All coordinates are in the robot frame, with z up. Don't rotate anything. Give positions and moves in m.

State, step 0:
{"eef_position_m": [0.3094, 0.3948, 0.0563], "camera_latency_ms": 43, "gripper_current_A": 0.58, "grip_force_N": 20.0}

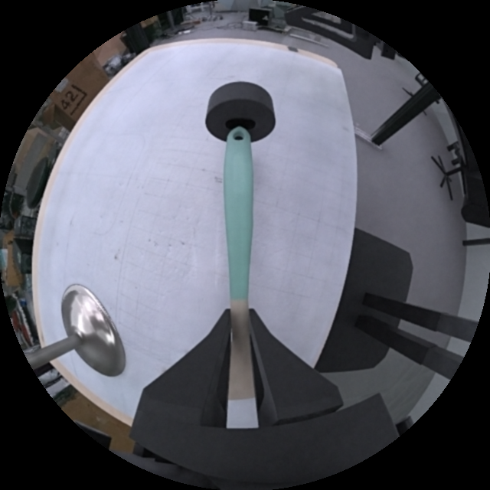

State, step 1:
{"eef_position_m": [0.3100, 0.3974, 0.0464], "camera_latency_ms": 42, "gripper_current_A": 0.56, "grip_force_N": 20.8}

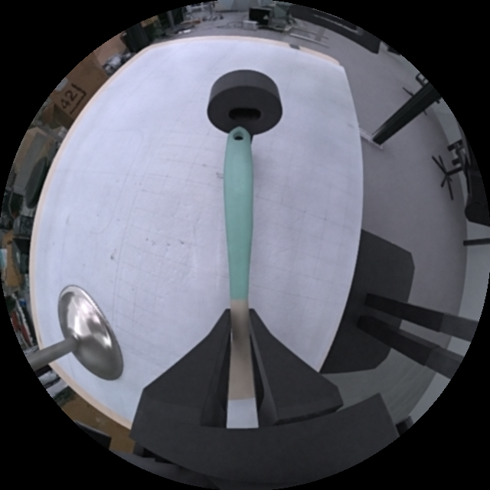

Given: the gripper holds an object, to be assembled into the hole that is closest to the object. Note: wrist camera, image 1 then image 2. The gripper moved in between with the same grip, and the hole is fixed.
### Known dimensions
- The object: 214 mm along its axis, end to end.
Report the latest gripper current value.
0.56 A
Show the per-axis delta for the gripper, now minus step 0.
[0.0006, 0.0026, -0.0099]
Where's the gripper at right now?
[0.3100, 0.3974, 0.0464]
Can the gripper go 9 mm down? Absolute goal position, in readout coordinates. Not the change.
[0.3100, 0.3974, 0.0374]
